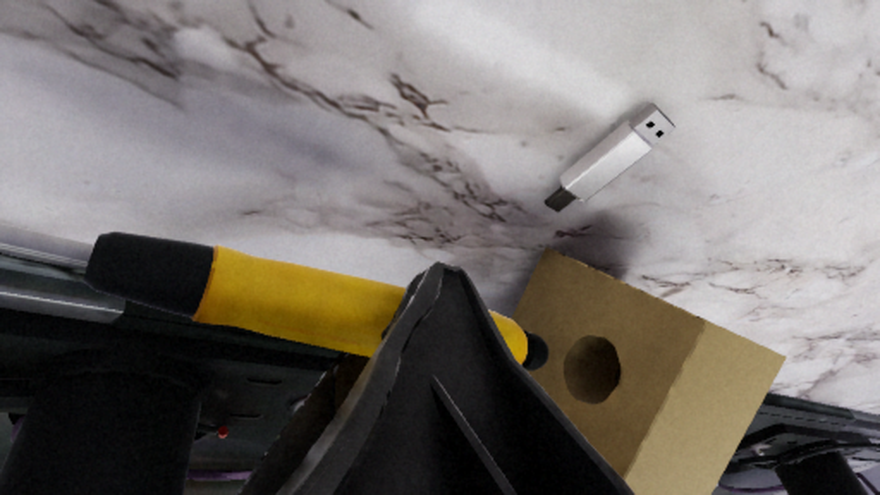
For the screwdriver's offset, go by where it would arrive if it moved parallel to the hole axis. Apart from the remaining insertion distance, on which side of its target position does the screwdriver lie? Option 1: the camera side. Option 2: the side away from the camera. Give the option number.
2
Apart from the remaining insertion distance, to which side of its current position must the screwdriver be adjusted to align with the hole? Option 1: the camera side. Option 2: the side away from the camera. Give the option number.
1
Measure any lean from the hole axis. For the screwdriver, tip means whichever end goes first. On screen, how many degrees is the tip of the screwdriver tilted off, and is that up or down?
2°, up
